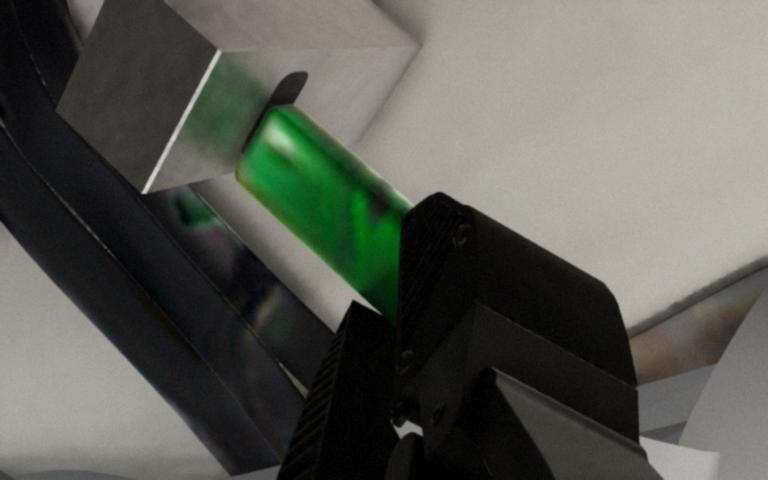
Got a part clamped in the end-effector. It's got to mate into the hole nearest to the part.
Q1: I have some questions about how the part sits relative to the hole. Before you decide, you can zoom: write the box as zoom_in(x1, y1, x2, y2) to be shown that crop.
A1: zoom_in(130, 0, 450, 320)
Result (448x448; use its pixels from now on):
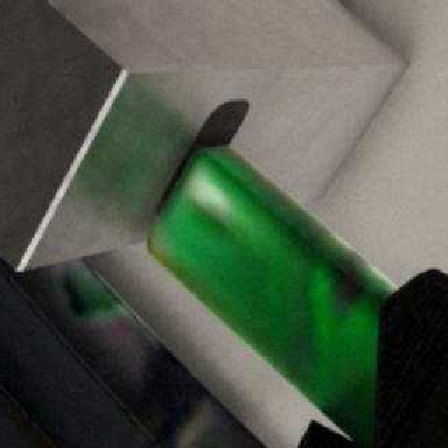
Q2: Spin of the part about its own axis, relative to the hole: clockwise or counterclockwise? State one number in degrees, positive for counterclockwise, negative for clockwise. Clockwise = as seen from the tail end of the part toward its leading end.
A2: 1.3
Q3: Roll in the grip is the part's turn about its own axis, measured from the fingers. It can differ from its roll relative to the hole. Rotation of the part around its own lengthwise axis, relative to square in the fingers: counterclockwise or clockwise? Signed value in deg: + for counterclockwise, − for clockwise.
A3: -0.6
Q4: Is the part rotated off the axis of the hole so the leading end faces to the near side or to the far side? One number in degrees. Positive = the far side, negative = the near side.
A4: 2.2
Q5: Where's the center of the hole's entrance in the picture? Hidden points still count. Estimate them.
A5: [202, 158]
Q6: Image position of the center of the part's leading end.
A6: [180, 192]
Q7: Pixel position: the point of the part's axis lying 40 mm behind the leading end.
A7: [352, 348]
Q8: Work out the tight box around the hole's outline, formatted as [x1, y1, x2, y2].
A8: [156, 99, 249, 215]
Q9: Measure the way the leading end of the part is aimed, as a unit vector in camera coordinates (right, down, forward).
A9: [-0.72, -0.65, 0.25]
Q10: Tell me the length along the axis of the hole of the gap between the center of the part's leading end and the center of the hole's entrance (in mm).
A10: 0.4 mm
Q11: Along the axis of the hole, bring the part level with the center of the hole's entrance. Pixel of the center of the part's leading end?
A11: [178, 190]
